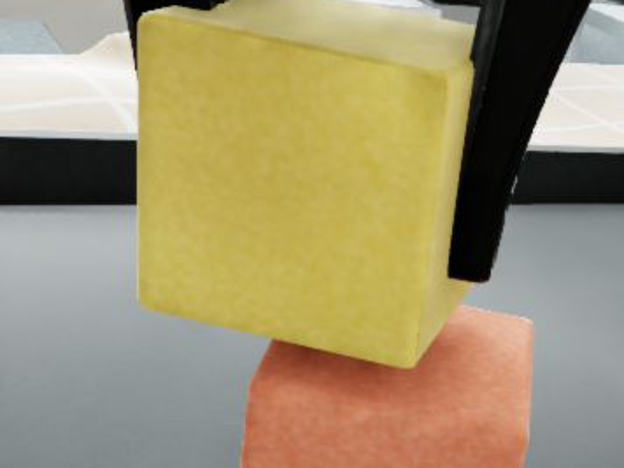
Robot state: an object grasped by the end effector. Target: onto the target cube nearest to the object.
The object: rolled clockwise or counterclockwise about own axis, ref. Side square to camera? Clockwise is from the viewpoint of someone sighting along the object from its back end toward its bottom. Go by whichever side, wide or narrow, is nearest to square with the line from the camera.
clockwise
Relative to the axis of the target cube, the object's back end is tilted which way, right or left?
left
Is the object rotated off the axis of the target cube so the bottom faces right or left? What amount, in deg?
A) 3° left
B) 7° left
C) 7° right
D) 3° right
D
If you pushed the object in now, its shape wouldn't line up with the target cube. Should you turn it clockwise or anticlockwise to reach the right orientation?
Turn it anticlockwise.
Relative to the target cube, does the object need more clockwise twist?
No.
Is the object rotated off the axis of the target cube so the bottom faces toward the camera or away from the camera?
toward
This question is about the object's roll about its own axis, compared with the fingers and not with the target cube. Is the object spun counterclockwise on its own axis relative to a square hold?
no
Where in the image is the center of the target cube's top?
[407, 343]
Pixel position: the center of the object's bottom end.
[323, 293]
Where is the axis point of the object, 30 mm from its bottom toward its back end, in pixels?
[342, 61]
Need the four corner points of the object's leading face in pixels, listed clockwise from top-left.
[133, 310], [252, 228], [481, 279], [412, 375]
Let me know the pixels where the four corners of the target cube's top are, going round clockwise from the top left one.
[304, 269], [535, 315], [530, 432], [246, 379]
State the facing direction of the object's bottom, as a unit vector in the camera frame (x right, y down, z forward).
[-0.17, 0.88, 0.44]
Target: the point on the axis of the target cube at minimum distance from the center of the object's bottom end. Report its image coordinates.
[413, 309]
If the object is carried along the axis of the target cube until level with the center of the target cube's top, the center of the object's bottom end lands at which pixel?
[319, 328]
